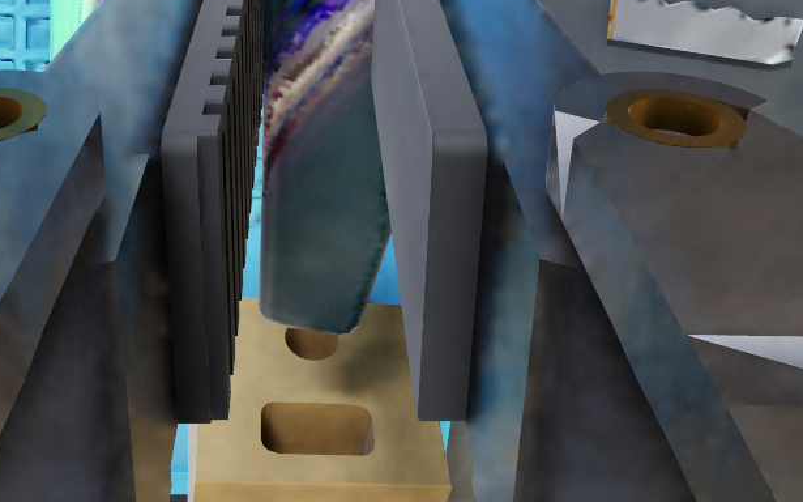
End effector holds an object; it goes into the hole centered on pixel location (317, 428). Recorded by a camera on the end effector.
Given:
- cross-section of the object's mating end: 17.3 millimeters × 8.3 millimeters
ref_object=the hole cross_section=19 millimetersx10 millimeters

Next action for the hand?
Swing the object's back end 8° right, pivoting on its leading end. Roll it 5° counterclockwise, as seen from its back end. Shift the object 2.9 mm right and 6.0 mm away from the camera. Then push it straight in.

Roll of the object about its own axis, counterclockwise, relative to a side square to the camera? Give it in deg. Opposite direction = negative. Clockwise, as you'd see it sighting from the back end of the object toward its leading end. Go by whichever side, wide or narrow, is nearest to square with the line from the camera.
-2

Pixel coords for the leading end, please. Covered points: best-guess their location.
(321, 318)

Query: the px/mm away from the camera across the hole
5.1

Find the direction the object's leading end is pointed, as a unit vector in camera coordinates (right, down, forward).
[-0.01, 0.82, 0.58]

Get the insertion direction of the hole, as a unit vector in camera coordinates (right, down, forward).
[-0.14, 0.80, 0.58]

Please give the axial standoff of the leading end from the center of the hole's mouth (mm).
33.3 mm

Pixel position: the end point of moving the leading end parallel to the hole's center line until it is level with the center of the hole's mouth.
(293, 455)

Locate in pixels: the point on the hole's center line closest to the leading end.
(347, 291)
